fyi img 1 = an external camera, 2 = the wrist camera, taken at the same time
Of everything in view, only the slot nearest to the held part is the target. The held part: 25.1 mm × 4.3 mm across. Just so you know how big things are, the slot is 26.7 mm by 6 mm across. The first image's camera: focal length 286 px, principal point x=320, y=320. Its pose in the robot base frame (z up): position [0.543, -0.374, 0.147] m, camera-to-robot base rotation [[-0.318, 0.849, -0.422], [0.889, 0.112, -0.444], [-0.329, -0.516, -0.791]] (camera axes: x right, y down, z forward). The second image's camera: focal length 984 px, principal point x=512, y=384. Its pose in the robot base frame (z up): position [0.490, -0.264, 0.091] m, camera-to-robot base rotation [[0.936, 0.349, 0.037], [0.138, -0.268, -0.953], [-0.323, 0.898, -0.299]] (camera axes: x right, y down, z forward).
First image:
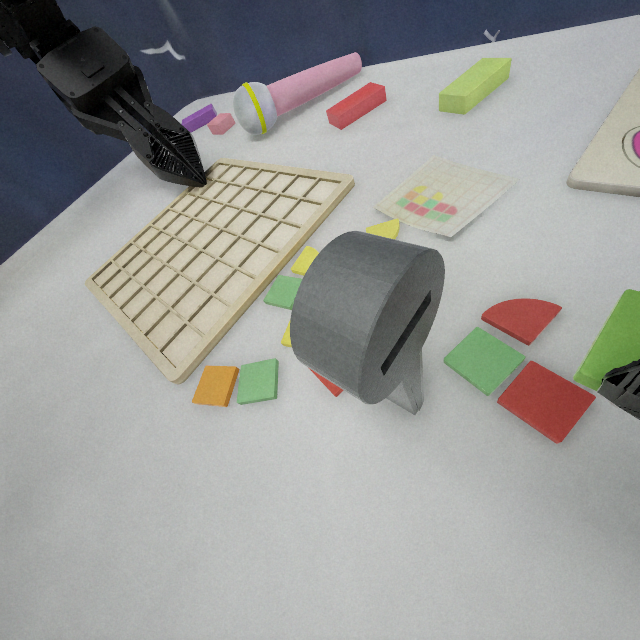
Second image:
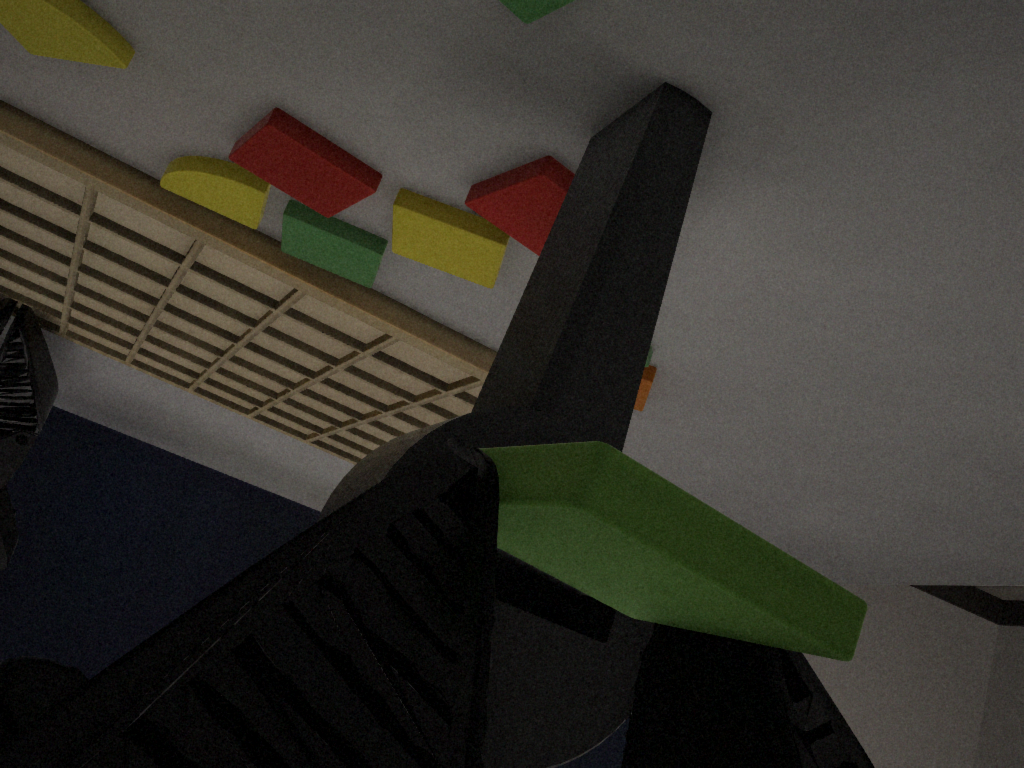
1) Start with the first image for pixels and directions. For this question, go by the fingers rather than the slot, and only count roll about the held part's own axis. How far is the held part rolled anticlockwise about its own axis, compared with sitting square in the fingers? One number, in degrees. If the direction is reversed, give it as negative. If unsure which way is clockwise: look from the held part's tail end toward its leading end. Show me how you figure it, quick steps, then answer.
Across its leading end, its midline runs from x=574, y=376 to x=622, y=293
Square in the fingers, that would run from x=574, y=376 to x=622, y=293
So it's rolled about 0°
=> 0

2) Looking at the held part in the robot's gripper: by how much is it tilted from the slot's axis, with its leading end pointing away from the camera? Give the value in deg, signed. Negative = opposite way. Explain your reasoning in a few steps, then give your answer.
If it were straight, the held part would be seen about 98° from end-on
It's seen about 94° from end-on
Its tail end leans 98 - 94 = 4° nearer to the camera, so its leading end points further from the camera
=> 4

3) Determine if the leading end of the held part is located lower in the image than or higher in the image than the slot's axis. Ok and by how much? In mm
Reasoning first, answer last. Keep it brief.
Leading end at x=599, y=332, slot at x=407, y=332
Gap along the axis ≈ 36.1 mm
Pushed straight in, it lands at x=437, y=282
Its miss has a component of 56.3 px toward the top of the picture
Scale that way ≈ 3.63 px/mm
Offset = 56.3 / 3.63 = 15.5 mm
=> 15.5 mm higher

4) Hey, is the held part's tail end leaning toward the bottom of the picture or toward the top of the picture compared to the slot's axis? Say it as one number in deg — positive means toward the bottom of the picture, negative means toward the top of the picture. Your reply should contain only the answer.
4

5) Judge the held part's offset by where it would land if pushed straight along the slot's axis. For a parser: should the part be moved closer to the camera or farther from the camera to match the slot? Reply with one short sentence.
It should be moved closer to the camera.

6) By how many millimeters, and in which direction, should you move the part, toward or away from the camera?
7.9 mm toward the camera

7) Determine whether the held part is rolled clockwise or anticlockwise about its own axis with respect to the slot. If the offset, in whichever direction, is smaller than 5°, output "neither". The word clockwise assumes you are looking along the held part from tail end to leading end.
neither
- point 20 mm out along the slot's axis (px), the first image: x=485, y=365
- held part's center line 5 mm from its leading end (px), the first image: x=630, y=343
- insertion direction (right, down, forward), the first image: [-0.75, -0.37, 0.55]
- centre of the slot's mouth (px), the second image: x=526, y=585
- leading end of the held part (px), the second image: x=534, y=539
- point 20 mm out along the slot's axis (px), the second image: x=607, y=591
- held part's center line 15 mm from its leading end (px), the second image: x=639, y=549
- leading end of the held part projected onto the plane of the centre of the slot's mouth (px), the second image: x=399, y=541

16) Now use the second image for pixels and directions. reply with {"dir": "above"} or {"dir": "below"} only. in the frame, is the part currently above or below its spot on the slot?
{"dir": "above"}

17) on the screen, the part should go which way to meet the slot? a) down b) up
a
